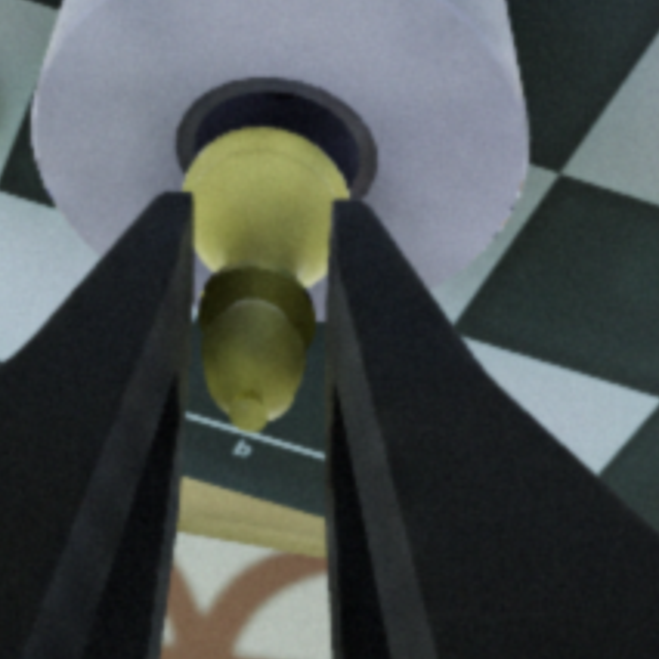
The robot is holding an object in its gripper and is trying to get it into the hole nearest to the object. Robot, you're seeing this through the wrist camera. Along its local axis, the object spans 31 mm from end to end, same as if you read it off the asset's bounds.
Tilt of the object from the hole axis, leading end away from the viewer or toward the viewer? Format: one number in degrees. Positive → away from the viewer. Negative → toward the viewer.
18
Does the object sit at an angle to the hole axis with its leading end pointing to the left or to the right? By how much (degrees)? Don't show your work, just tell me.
1° left
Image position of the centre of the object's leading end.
(266, 201)
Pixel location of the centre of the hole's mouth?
(276, 154)
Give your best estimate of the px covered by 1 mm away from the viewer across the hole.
7.2
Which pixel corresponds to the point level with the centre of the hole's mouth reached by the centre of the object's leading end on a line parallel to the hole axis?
(269, 152)
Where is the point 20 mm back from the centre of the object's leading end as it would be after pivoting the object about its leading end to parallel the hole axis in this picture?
(254, 374)
